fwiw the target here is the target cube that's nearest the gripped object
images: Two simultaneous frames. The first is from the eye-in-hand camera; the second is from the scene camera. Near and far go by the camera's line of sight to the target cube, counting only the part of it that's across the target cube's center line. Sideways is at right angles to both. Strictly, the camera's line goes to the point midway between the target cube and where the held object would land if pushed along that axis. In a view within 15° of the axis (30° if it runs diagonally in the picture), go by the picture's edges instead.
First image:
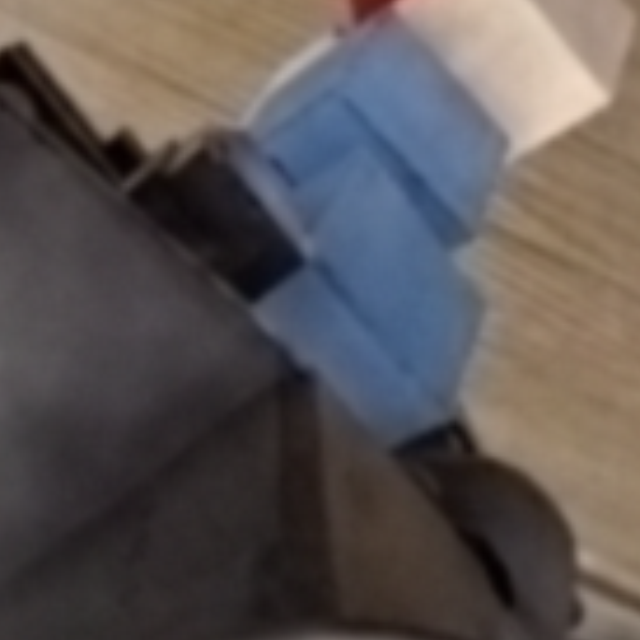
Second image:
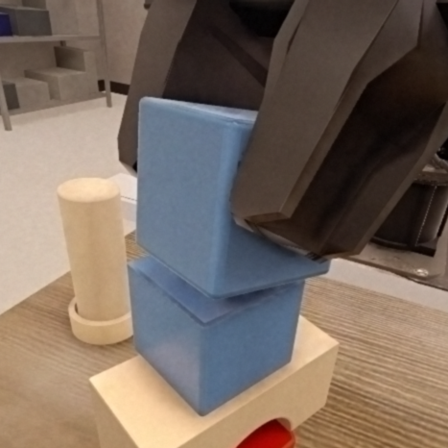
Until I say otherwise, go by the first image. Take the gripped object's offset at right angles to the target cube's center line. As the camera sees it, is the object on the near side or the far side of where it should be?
the far side

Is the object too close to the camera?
No.

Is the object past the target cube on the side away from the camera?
Yes

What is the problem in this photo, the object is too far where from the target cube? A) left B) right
B

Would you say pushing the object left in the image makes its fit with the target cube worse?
No

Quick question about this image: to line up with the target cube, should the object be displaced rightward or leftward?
It should be displaced leftward.

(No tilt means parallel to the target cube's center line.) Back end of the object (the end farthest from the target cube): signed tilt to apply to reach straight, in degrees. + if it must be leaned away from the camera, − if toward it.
10°

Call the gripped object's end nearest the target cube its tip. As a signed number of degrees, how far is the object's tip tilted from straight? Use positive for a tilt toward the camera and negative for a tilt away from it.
-10°

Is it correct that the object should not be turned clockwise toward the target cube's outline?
Yes

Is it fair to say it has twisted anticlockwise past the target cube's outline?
No

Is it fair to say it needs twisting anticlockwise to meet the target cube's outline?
Yes
